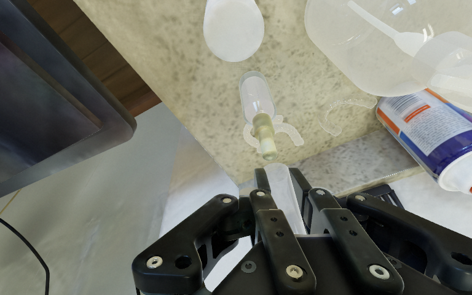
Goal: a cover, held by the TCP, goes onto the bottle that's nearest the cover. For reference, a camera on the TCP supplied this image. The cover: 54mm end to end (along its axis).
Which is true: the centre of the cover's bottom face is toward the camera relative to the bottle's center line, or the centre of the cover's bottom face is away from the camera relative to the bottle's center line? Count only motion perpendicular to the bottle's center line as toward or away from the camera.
away
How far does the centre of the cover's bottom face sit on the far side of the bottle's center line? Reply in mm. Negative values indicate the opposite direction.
2.4
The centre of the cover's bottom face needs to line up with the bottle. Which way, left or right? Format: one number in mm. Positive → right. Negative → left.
-0.4
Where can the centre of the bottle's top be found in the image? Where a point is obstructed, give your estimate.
[270, 156]
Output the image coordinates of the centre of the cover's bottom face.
[274, 172]
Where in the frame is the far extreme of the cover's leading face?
[276, 182]
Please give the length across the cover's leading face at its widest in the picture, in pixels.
29 px
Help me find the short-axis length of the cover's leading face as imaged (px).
19 px
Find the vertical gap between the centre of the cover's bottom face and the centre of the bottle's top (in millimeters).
15.9 mm
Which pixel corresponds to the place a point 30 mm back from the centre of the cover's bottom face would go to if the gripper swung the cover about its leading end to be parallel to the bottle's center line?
[282, 207]
